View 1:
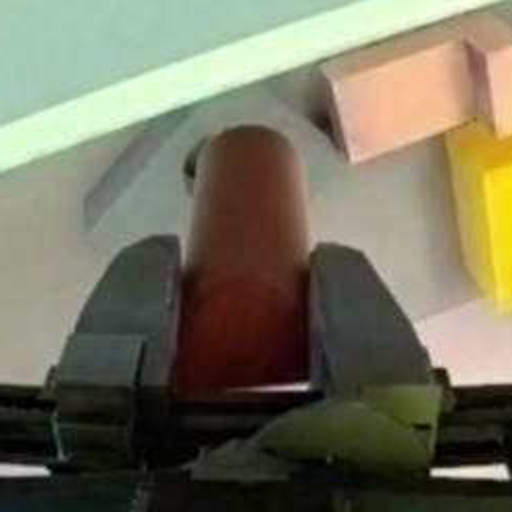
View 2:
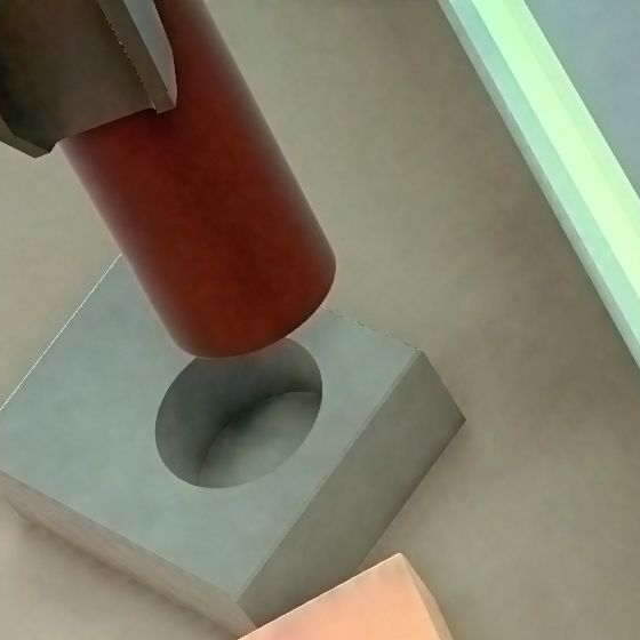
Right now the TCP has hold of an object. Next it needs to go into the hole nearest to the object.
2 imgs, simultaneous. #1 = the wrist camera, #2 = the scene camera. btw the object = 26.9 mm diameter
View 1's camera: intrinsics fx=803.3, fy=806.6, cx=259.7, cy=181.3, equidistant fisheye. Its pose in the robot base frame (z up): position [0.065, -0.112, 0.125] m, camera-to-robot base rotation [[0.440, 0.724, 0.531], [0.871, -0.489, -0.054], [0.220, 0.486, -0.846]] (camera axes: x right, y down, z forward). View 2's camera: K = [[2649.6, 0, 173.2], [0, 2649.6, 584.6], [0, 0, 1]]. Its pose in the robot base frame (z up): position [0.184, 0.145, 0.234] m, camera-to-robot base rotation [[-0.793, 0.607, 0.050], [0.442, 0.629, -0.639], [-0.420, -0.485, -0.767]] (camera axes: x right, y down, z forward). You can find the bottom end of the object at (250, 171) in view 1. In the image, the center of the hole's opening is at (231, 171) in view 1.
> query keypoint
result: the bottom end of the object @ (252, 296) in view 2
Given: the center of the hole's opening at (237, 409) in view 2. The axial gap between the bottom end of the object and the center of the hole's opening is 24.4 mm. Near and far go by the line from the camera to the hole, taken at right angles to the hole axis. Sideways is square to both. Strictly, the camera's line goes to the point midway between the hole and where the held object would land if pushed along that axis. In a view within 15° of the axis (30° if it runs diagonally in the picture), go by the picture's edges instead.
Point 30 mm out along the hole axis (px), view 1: (254, 227)
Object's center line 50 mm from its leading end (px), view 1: (247, 295)
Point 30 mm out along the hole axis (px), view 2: (155, 299)
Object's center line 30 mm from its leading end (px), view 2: (166, 139)
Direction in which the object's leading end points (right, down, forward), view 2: [0.42, 0.66, 0.63]
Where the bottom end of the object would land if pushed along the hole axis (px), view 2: (316, 386)
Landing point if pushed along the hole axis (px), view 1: (231, 129)
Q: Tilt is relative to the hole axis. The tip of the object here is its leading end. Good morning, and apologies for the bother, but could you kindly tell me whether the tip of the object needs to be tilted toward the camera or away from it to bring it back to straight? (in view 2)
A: Away
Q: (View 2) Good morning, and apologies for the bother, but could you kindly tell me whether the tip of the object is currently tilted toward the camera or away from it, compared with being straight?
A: Toward
